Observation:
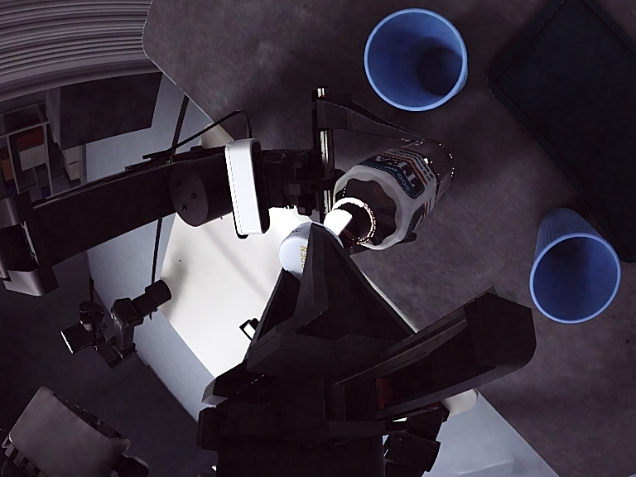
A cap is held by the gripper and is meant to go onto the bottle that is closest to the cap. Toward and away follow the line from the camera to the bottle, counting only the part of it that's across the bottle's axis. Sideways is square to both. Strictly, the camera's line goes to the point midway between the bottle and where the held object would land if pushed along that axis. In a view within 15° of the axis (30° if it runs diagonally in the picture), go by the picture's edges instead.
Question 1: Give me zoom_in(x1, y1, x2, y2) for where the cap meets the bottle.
zoom_in(270, 160, 390, 280)
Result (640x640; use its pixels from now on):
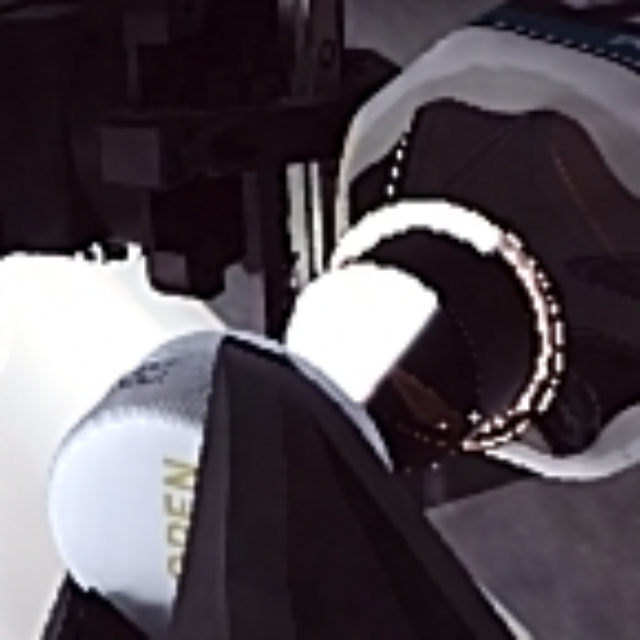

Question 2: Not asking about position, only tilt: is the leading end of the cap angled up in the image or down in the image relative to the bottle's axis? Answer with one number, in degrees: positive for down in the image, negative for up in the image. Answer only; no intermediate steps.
-10

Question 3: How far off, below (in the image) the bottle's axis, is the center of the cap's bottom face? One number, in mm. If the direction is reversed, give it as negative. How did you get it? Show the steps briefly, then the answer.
Leading end at (253, 465), bottle at (378, 370)
Gap along the axis ≈ 25.2 mm
Pushed straight on, it lands at (381, 373)
Its miss has a component of 3.8 px down in the image
Scale that way ≈ 9.19 px/mm
Offset = 3.8 / 9.19 = 0.4 mm
Answer: 0.4
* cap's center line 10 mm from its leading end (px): (207, 520)
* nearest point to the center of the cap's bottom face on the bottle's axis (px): (250, 461)
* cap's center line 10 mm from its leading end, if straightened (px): (194, 507)
